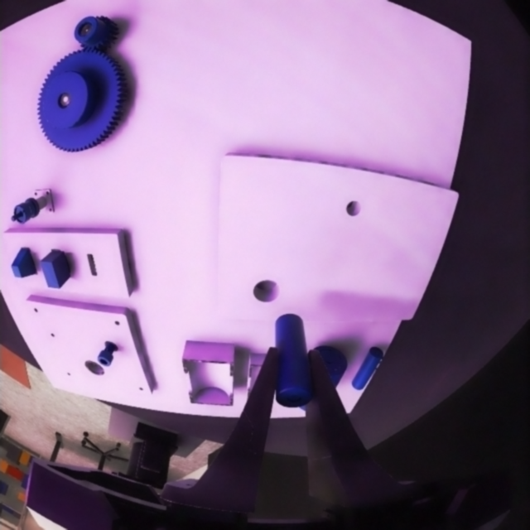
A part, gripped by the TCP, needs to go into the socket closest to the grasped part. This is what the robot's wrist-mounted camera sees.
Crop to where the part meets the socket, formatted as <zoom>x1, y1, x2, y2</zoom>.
<zoom>190, 240, 390, 440</zoom>
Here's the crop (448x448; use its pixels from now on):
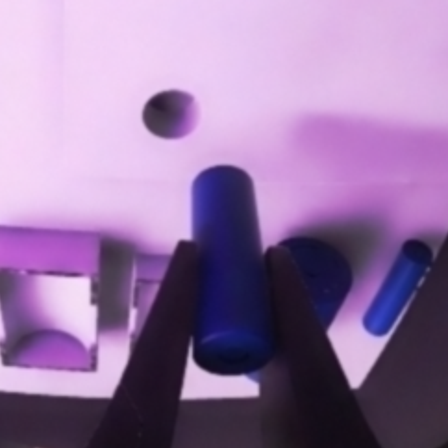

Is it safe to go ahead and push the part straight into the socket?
Not yet. Swing the part's tail end 4 degrees right and 2 degrees away from the camera, pivoting on its leading end. Move the part 1.0 cm left and 0.3 cm toward the camera. Then guide it straight in.
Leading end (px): (222, 188)
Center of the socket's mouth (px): (172, 115)
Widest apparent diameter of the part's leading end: 63 px
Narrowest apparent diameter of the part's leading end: 48 px
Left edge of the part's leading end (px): (191, 191)
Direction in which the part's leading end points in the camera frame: [0.02, -0.47, 0.88]

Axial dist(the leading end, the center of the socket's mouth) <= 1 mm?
No
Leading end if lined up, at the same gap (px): (179, 185)
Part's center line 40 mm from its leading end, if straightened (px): (245, 322)
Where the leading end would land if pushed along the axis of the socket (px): (210, 119)
